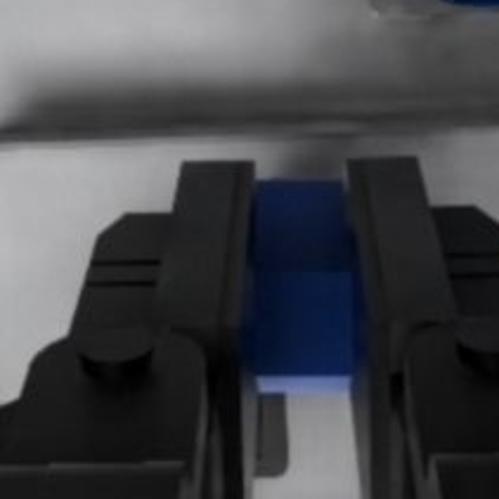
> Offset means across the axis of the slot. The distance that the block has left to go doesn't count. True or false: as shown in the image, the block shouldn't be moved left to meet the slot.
False
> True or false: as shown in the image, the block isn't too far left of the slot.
True
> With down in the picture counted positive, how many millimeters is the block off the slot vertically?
-11.8 mm
